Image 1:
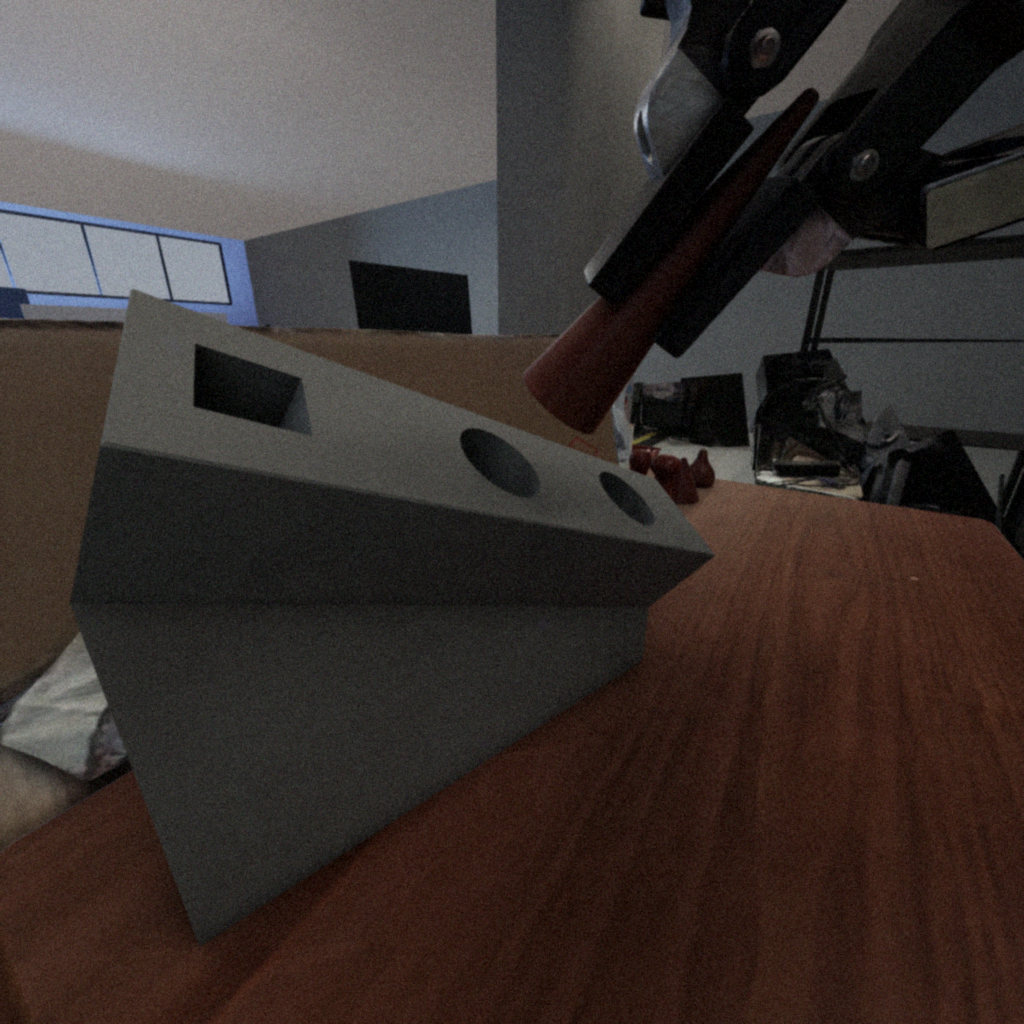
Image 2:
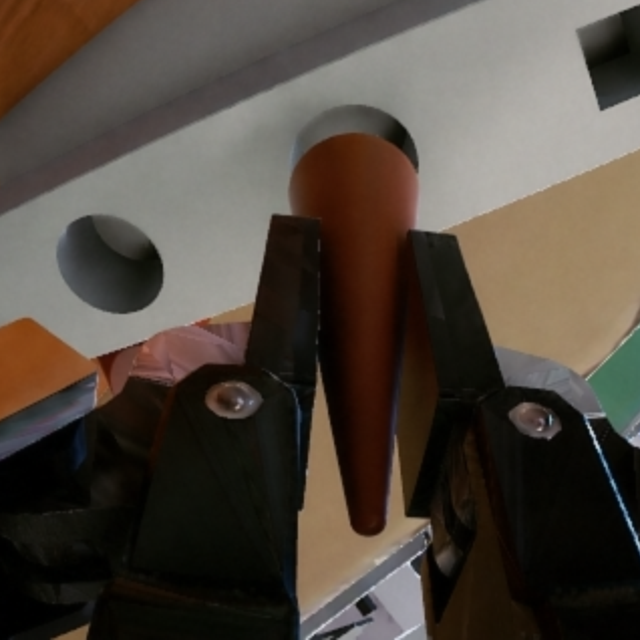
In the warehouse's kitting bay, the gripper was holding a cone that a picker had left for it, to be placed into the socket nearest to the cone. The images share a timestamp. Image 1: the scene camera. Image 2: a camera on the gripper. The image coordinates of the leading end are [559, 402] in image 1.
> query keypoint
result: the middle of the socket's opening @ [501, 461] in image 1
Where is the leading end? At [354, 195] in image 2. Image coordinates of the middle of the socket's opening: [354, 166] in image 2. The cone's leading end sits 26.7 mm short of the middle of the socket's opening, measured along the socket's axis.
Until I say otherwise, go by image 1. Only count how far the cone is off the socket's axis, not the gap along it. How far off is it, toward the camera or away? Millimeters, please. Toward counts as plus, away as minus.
+5 mm
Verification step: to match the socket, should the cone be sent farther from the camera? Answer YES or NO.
YES
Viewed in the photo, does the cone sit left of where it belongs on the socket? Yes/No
No
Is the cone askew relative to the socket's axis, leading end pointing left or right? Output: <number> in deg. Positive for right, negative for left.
0
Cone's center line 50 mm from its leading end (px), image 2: [361, 362]
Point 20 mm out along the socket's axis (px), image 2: [355, 204]
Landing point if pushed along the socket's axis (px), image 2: [352, 144]
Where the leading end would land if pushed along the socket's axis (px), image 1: [503, 471]
